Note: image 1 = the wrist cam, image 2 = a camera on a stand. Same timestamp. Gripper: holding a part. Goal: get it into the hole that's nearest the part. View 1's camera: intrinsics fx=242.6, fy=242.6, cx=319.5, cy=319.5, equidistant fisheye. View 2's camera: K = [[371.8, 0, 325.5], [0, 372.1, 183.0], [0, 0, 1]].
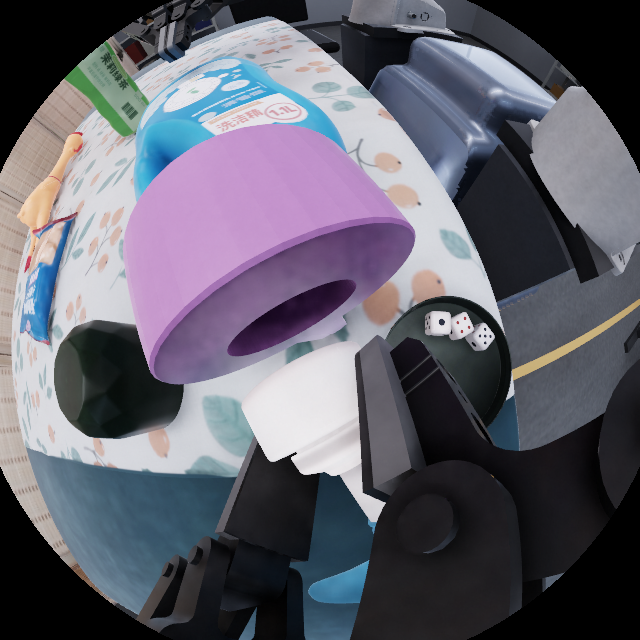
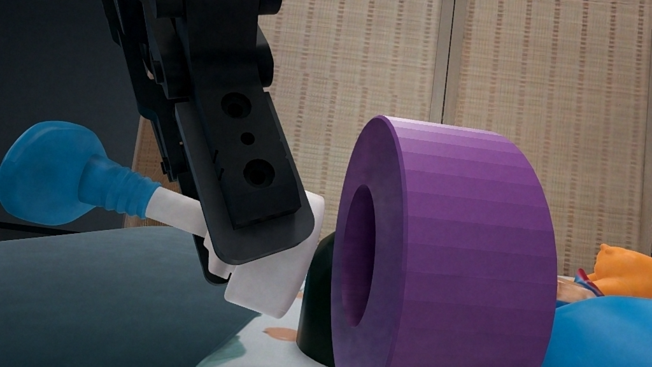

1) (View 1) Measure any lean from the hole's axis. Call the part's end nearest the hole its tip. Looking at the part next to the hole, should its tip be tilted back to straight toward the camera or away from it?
Its tip should be tilted back toward the camera.

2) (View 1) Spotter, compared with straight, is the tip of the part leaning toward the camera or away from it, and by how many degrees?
Away from the camera, 15°

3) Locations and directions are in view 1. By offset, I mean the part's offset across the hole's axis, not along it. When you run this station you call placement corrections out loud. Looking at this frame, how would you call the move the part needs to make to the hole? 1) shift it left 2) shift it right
2

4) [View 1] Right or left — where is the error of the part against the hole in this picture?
Left

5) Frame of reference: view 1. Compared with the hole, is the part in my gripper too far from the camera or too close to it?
It's too far from the camera.
